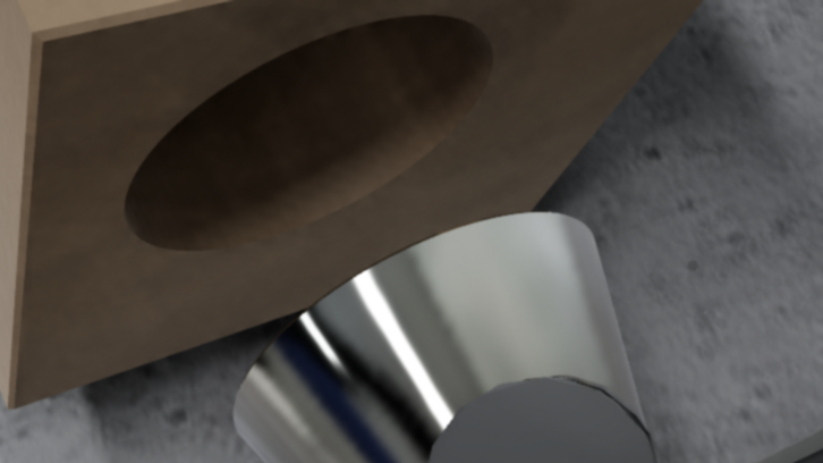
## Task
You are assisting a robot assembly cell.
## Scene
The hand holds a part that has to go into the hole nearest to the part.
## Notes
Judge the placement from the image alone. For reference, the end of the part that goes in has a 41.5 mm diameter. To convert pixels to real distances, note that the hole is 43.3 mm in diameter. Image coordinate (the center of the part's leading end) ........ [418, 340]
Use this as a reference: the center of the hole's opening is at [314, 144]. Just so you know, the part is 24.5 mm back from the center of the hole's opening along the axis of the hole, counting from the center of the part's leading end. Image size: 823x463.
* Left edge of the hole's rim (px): [136, 235]
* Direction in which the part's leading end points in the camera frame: [-0.44, -0.80, 0.40]
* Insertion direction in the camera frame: [-0.44, -0.87, 0.25]
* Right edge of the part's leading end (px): [594, 243]
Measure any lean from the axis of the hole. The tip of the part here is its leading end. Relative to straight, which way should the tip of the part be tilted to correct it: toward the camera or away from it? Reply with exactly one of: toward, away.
toward
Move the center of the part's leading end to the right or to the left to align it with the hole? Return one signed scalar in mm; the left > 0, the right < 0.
0.4
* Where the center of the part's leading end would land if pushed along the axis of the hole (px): [318, 143]
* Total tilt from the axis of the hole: 9°
